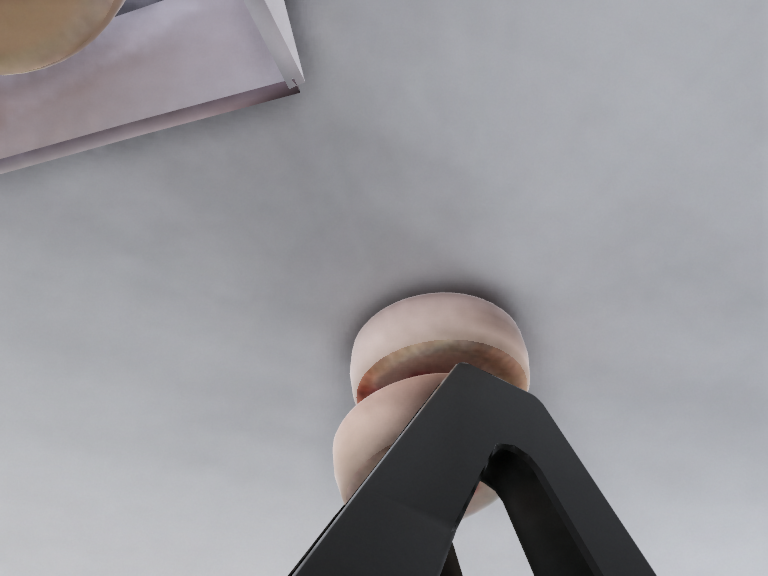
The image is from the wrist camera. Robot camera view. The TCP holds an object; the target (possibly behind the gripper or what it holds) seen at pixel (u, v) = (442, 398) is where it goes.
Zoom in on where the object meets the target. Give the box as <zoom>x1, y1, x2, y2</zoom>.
<zoom>280, 236, 620, 576</zoom>
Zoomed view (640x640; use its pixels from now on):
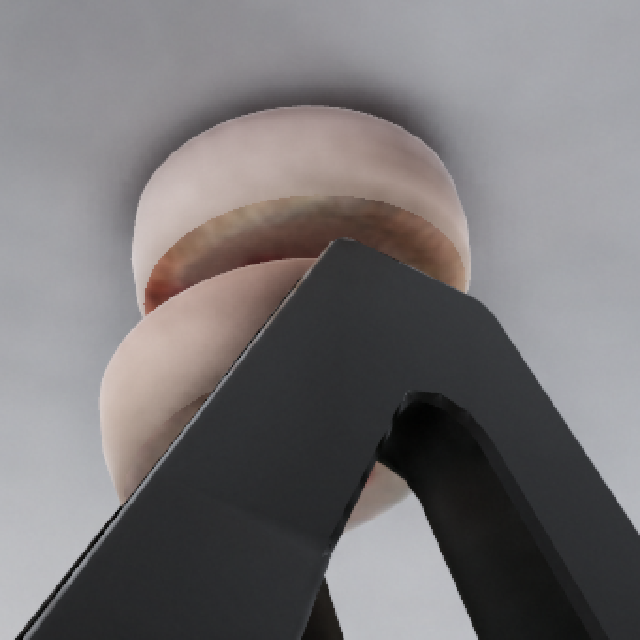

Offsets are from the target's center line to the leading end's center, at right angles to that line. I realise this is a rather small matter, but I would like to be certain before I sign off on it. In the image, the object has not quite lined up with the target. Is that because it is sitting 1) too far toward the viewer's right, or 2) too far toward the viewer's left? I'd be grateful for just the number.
2

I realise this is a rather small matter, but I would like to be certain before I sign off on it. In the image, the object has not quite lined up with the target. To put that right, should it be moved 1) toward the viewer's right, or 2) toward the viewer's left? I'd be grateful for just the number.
1

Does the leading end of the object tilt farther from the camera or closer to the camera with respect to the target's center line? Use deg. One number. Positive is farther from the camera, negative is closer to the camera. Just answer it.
1

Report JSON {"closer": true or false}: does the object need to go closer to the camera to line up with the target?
{"closer": true}

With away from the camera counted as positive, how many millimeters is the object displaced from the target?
2.4 mm
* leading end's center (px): (262, 359)
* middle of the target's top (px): (305, 305)
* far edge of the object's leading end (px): (273, 448)
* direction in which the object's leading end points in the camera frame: [-0.21, -0.68, 0.70]
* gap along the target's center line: 3.0 mm
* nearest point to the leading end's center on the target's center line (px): (308, 337)
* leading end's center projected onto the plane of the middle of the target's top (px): (259, 327)
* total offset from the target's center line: 4.4 mm
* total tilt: 10°
